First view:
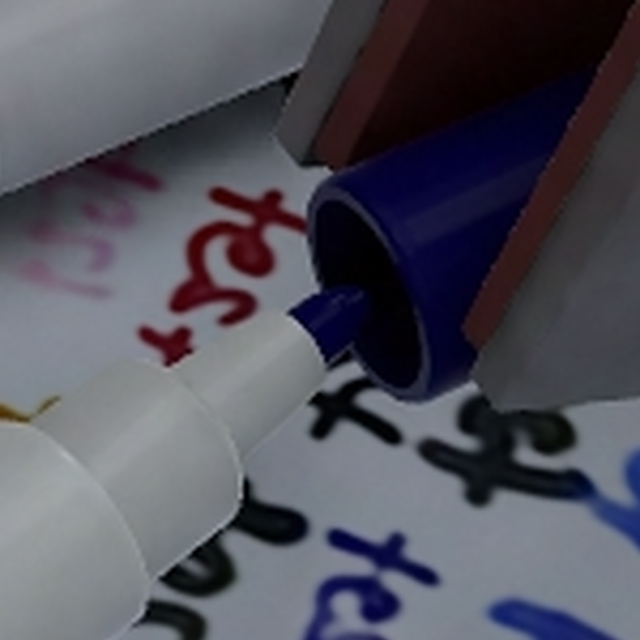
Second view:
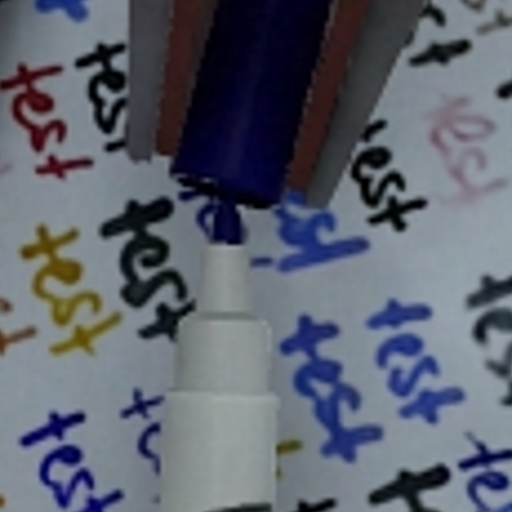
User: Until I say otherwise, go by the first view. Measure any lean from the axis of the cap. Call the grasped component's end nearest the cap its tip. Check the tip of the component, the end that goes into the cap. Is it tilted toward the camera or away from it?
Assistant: Away from it
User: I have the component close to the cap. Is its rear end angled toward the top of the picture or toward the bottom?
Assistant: Bottom
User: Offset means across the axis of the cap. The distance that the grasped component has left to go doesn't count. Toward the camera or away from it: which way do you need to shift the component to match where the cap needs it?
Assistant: Away
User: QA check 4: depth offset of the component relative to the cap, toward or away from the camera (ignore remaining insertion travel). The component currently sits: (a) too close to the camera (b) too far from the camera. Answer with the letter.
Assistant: a
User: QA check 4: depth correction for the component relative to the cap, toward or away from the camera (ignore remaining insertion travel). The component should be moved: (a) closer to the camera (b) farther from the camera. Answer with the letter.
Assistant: b
